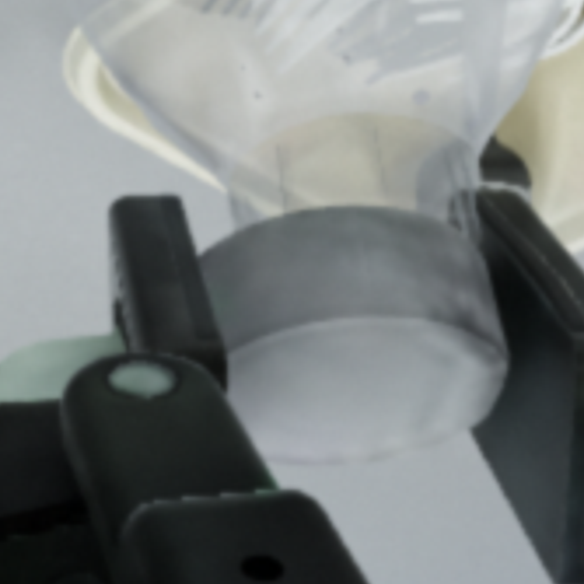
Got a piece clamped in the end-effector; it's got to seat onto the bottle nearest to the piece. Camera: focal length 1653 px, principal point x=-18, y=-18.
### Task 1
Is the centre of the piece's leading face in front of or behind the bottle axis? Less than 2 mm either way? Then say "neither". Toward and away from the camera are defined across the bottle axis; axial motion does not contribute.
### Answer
neither
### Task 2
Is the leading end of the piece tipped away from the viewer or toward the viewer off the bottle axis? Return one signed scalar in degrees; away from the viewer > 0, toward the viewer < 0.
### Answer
-1.2
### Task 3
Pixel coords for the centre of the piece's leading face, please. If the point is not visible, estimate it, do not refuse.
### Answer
x=327, y=285
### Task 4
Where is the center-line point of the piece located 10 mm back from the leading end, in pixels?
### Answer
x=344, y=380
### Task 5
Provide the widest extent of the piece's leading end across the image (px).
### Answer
313 px
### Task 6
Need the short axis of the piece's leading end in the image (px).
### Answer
158 px
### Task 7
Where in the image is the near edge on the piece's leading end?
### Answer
x=314, y=202
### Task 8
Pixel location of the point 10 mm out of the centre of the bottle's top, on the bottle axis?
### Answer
x=377, y=358
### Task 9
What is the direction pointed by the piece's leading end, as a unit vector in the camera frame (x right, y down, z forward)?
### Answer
[-0.02, -0.75, 0.66]
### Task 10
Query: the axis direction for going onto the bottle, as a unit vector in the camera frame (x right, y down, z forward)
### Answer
[0.02, -0.74, 0.67]
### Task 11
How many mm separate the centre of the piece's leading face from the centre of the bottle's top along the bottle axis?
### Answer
1.7 mm
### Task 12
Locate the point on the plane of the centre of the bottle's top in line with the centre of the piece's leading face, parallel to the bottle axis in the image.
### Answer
x=325, y=270
